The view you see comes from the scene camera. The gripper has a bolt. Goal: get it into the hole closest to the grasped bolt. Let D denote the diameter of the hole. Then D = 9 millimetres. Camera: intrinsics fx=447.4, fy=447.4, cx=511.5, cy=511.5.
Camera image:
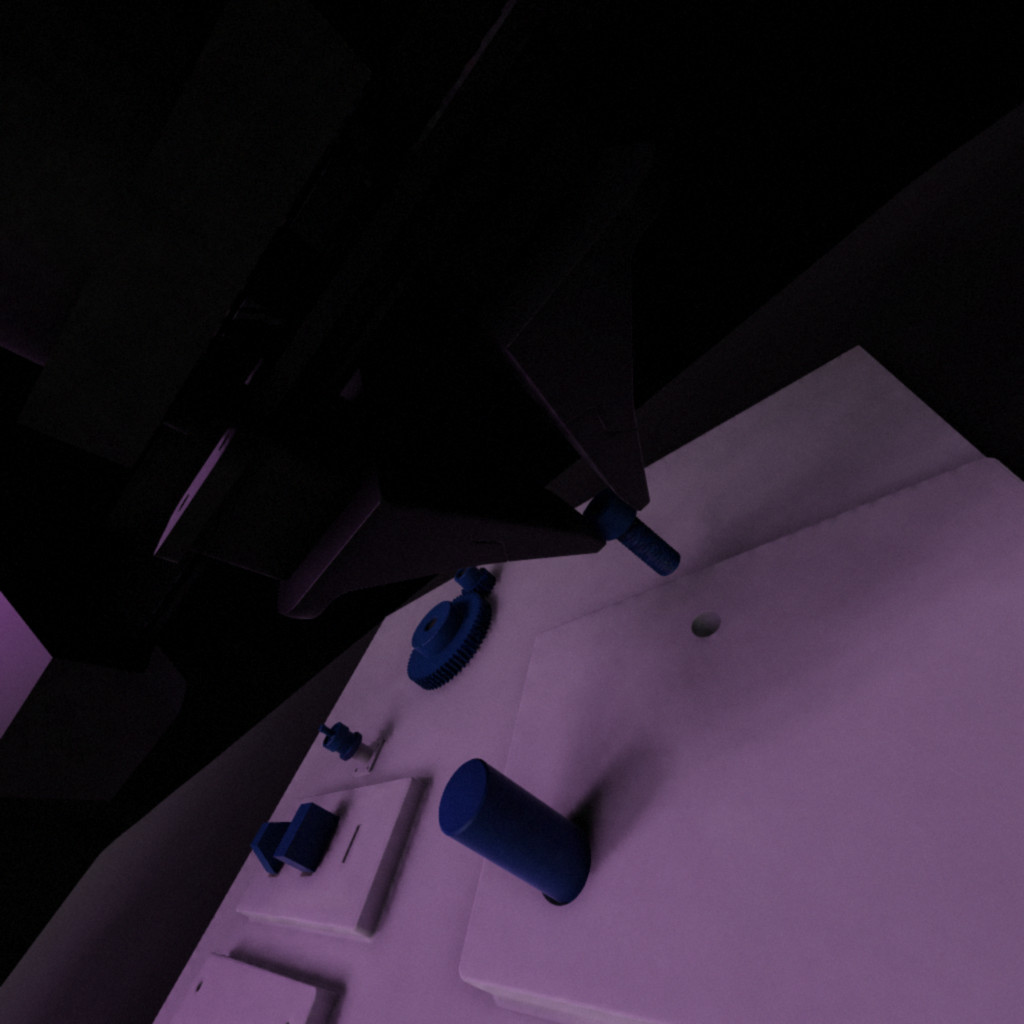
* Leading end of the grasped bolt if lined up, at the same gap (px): (663, 577)

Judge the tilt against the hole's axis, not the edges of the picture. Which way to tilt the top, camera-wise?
Toward the camera.

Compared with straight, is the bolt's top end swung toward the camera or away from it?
The top end is swung away from the camera.
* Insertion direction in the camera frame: [0.68, 0.66, 0.32]
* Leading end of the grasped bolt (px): (668, 563)
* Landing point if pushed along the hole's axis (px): (709, 609)

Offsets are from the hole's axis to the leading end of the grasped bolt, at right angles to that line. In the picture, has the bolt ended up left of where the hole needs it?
No

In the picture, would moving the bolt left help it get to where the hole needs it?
Yes

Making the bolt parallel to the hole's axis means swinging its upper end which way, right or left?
Right

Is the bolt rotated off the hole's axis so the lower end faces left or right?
Right
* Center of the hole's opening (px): (705, 623)
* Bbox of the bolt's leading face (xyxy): [657, 551, 681, 576]
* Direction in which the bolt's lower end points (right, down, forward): [0.77, 0.59, 0.27]

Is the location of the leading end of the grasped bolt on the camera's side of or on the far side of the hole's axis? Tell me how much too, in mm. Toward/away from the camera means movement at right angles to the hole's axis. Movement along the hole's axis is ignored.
Far side, 3.3 mm

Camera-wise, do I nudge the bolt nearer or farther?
nearer
